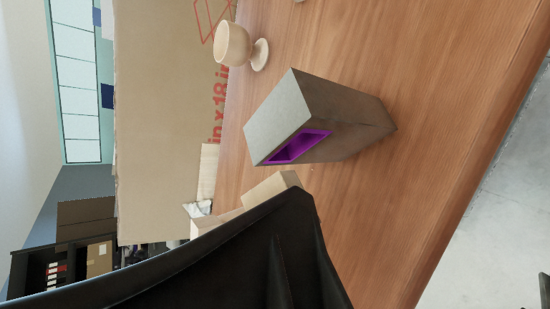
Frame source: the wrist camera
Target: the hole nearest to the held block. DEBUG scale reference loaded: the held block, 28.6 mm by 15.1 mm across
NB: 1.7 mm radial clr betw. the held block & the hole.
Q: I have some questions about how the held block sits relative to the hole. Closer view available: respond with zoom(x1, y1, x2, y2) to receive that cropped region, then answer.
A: zoom(160, 40, 380, 260)
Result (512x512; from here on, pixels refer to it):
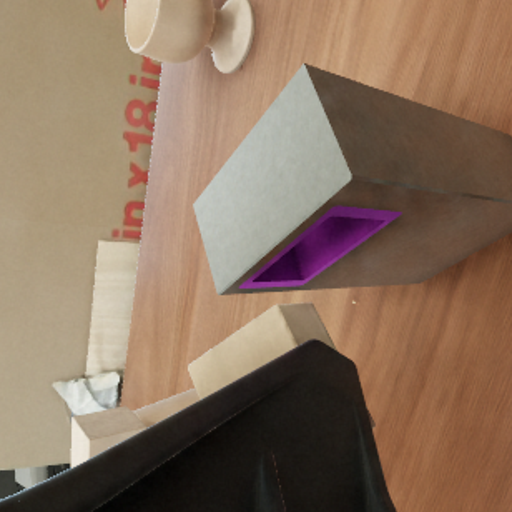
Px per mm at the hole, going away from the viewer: 1.5
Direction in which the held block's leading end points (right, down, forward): [-0.42, -0.85, 0.32]

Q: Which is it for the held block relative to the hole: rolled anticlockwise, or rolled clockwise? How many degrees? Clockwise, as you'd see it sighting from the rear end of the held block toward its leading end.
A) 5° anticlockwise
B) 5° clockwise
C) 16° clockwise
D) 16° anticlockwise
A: C

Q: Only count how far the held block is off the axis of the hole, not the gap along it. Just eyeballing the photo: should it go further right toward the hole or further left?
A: It should go further right.

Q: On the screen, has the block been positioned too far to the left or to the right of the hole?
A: It has been positioned too far to the left.

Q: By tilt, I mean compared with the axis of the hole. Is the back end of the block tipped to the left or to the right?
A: right

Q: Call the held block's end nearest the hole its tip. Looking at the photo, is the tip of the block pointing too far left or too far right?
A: It's pointing too far left.

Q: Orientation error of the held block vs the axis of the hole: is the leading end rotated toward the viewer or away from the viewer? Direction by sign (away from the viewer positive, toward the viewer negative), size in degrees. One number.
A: -2

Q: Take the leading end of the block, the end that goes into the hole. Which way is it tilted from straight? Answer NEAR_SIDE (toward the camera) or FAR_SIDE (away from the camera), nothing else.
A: NEAR_SIDE

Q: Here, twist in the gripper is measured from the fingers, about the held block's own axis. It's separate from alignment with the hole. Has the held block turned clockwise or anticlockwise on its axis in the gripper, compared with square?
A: Clockwise
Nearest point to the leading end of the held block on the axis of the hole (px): (336, 309)
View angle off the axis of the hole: 70°

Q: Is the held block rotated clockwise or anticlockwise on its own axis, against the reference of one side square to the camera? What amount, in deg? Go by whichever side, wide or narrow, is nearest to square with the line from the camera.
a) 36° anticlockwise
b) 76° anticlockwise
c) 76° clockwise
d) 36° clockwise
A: a
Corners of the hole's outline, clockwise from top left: (250, 282), (330, 215), (386, 220), (304, 280)
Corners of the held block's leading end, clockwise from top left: (185, 366), (275, 303), (313, 300), (228, 357)
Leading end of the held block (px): (248, 333)

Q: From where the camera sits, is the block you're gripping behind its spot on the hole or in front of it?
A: In front

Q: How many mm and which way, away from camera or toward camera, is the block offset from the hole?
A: 4.5 mm toward the camera.
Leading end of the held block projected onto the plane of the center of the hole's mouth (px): (231, 273)
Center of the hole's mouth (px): (315, 252)
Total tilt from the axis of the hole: 8°
